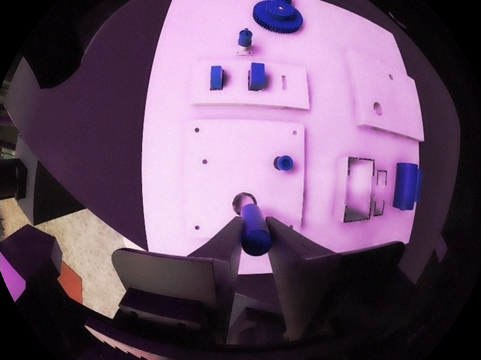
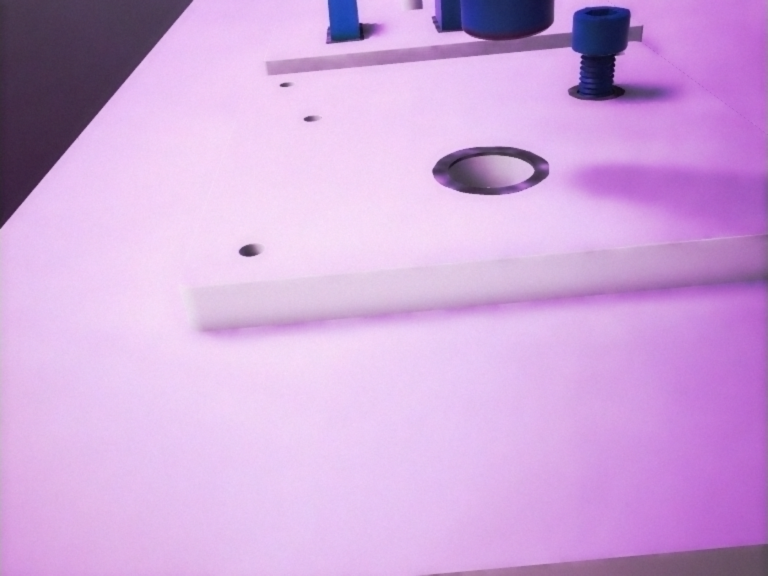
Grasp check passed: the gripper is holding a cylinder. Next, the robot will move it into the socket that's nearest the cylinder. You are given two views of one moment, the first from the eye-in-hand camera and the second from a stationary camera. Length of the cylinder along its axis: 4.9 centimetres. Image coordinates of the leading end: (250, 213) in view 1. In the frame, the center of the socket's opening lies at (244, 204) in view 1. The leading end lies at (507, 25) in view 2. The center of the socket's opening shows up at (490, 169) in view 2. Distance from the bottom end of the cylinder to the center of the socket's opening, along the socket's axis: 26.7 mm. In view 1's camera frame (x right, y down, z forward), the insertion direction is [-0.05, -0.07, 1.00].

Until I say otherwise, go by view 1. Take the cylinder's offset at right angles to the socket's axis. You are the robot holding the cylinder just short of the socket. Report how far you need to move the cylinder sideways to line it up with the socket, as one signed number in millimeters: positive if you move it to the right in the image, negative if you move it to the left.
-2.7 mm
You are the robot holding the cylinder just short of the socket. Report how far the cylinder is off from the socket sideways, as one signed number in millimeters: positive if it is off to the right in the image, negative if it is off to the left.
+2.7 mm
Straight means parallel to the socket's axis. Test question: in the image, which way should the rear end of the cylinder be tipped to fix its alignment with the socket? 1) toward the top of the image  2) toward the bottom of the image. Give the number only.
1
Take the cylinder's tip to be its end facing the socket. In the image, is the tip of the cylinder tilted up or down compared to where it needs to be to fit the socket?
up
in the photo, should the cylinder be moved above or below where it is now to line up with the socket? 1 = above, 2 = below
1
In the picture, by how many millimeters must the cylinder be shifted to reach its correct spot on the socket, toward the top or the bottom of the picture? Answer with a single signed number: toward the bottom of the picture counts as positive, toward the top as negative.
-0.8 mm
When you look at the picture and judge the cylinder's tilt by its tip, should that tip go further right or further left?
The tip should go further left.
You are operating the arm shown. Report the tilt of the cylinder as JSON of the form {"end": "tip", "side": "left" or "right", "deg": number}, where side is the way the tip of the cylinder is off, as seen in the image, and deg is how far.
{"end": "tip", "side": "right", "deg": 3}
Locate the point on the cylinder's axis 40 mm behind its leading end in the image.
(255, 236)
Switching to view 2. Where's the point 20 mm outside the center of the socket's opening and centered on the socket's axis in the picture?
(490, 65)
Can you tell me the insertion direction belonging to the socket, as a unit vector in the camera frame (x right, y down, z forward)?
[0.08, 0.83, 0.55]
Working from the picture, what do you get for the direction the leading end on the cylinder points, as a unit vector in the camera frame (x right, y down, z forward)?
[0.12, 0.79, 0.60]
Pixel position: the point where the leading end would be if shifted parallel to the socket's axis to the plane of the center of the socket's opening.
(505, 169)
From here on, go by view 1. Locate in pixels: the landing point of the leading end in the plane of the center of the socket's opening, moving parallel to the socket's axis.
(247, 205)
